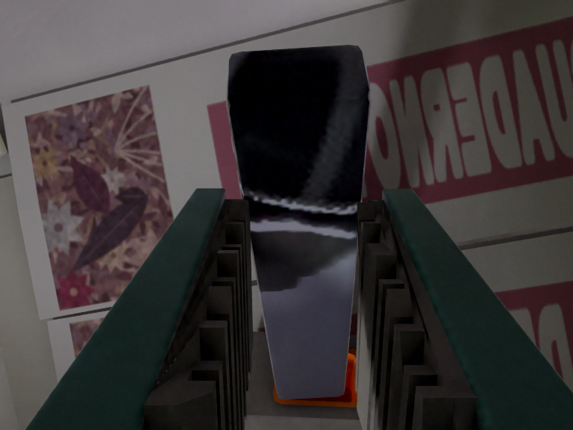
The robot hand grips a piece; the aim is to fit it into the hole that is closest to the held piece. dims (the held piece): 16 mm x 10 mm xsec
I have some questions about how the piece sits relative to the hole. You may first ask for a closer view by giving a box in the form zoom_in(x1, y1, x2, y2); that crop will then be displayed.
zoom_in(210, 210, 430, 430)
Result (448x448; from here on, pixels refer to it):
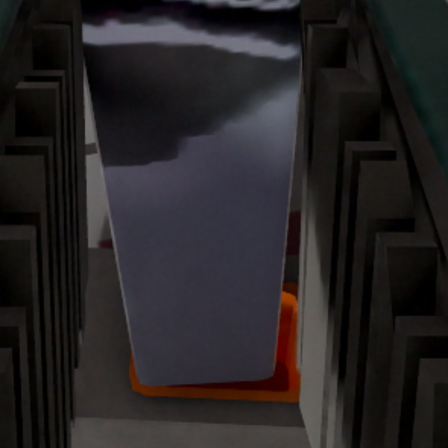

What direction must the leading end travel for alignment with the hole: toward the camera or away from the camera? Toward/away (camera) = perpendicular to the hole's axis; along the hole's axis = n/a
Away

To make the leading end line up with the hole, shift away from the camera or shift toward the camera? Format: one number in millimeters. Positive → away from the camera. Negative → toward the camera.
2.0

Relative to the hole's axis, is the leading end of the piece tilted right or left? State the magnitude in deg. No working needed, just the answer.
Right, 1°

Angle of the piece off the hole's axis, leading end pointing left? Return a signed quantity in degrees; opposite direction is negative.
-1

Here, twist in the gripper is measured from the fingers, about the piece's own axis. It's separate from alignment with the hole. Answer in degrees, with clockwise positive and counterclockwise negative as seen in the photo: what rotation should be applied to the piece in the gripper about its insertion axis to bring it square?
+3°

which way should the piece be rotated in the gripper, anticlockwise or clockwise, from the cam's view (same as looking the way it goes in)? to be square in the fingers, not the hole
clockwise

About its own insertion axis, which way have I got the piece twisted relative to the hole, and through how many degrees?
Counterclockwise, through 5 degrees.

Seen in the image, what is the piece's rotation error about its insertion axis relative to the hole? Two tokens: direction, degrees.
anticlockwise 5
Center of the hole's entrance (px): (222,337)
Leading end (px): (203,343)

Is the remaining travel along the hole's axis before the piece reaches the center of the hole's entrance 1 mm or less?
No
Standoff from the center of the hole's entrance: 3.1 mm
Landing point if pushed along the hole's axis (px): (203,353)
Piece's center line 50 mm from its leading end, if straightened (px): (201,117)
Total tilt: 1°
